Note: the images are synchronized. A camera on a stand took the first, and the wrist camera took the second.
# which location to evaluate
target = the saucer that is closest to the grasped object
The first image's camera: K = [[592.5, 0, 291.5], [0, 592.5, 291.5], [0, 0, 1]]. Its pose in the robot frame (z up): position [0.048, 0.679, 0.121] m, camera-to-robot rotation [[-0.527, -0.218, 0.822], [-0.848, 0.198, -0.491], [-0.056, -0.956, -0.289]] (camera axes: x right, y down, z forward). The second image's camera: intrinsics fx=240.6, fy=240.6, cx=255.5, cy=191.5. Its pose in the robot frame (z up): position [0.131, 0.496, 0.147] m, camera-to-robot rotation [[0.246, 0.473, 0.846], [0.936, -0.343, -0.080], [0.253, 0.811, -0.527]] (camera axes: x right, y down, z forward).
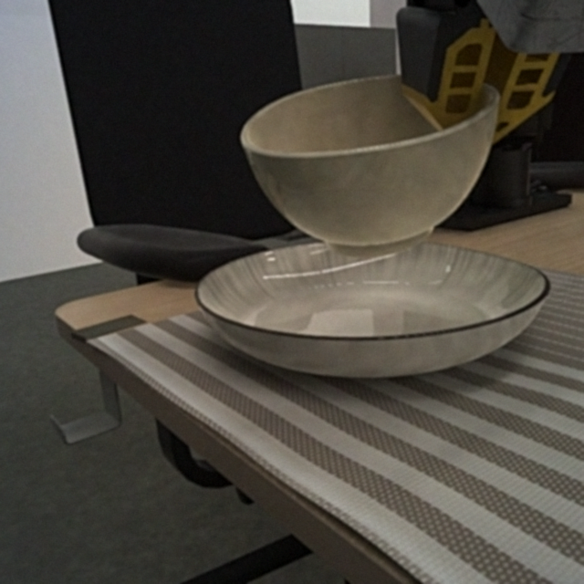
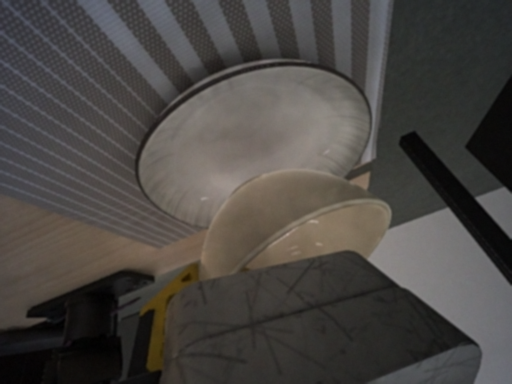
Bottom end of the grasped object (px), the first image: [377, 232]
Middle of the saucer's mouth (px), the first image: [365, 278]
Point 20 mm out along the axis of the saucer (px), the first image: [364, 241]
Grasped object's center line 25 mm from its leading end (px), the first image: [372, 189]
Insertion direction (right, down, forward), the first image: [0.06, 0.96, 0.29]
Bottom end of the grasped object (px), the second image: [257, 203]
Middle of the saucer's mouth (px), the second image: [261, 174]
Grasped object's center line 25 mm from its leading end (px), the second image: [273, 226]
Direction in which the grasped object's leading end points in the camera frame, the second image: [-0.44, -0.62, 0.65]
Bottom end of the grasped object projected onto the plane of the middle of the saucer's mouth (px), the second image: [250, 179]
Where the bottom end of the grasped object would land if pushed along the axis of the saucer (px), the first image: [378, 274]

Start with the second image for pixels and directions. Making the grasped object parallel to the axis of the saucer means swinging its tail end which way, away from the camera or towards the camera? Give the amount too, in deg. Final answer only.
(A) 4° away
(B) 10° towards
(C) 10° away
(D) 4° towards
C

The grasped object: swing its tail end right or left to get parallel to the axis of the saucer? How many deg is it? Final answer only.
14° left
